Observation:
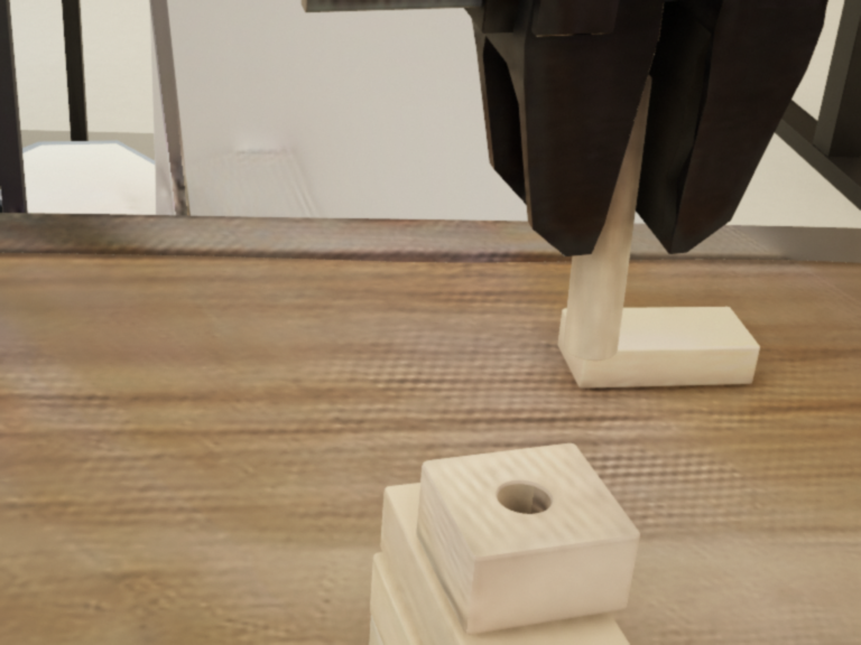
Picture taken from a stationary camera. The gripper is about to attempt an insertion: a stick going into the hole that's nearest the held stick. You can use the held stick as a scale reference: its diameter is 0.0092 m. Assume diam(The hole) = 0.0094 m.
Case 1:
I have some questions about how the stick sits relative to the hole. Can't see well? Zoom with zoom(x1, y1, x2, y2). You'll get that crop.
zoom(330, 180, 780, 630)
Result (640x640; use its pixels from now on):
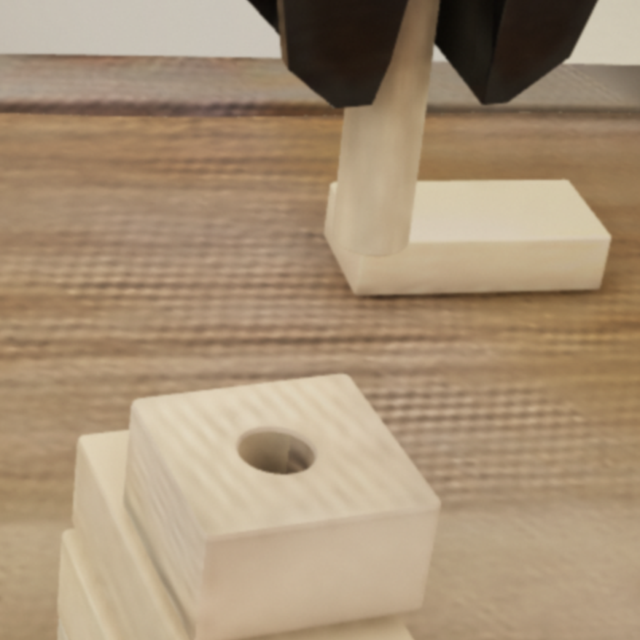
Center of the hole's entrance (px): [276, 448]
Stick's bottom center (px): [370, 239]
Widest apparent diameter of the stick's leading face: 78 px
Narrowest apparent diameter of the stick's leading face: 36 px
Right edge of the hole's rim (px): [316, 454]
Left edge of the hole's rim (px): [237, 442]
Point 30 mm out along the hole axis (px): [304, 234]
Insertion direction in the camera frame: [-0.07, 0.88, 0.46]
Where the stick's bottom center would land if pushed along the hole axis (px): [343, 420]

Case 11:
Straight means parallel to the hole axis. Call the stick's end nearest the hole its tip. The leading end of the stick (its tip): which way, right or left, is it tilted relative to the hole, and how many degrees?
Right, 1.6°

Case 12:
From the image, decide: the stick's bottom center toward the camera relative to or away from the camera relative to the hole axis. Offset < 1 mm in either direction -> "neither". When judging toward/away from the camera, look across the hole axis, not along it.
Away
